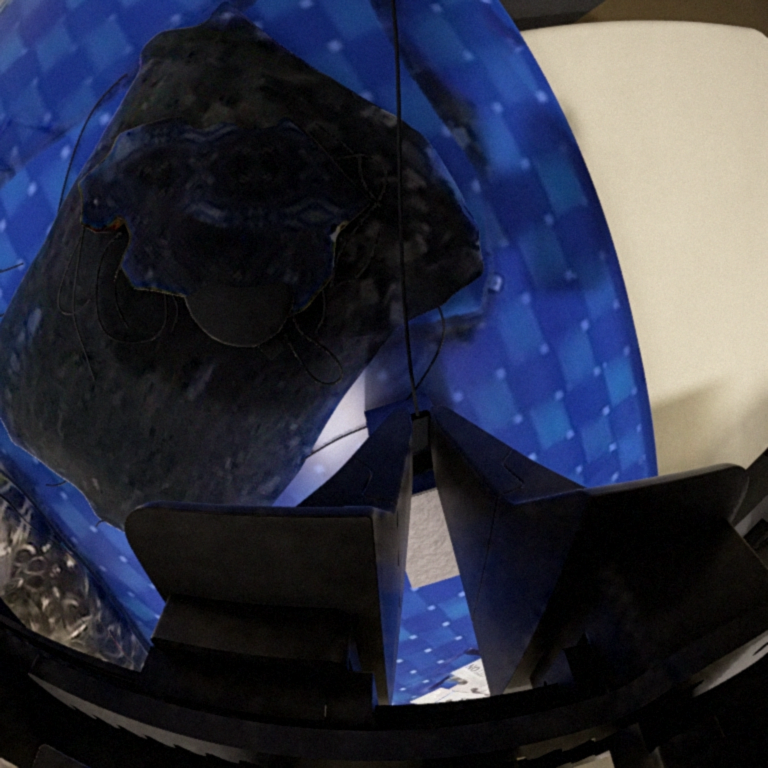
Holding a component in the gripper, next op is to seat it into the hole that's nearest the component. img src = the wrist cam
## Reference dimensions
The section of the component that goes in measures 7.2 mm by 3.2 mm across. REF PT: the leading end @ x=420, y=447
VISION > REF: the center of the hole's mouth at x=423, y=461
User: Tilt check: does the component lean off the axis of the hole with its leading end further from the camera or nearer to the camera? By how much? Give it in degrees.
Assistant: further, 4 degrees
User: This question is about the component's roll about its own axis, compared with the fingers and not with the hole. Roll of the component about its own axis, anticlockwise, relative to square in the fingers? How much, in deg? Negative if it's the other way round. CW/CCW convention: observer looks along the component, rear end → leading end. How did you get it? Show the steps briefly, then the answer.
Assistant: Across its leading end, its midline runs from x=409, y=451 to x=430, y=444
Square in the fingers, that would run from x=408, y=448 to x=432, y=447
So it's rolled about 25° anticlockwise
So: +25
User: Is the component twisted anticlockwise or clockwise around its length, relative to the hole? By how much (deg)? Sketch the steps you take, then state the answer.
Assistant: Across its leading end, its midline runs from x=409, y=451 to x=430, y=444
Matched to the hole, that would run from x=408, y=449 to x=432, y=446
So it's rolled about 18° anticlockwise
So: anticlockwise, 18 degrees
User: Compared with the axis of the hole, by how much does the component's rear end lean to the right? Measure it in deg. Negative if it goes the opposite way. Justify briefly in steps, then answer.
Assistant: Leading end at x=420, y=447
50 mm back along its center line: x=420, y=269
If it were straight, that would be at x=373, y=274
The difference has a component of 45.9 px to the right
At about 4.2 px/mm, that's 45.9 / 4.2 = 10.9 mm
Its rear end leans asin(10.9 / 50) = 13° that way, so its leading end points to the left
So: +13
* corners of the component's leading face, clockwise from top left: x=407, y=448, x=428, y=441, x=433, y=446, x=412, y=454
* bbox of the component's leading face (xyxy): [407, 441, 433, 454]
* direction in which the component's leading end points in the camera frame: [0.04, 0.90, 0.43]
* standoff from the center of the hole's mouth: 4.7 mm
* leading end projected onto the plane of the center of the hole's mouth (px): x=423, y=460
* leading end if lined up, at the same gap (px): x=420, y=448
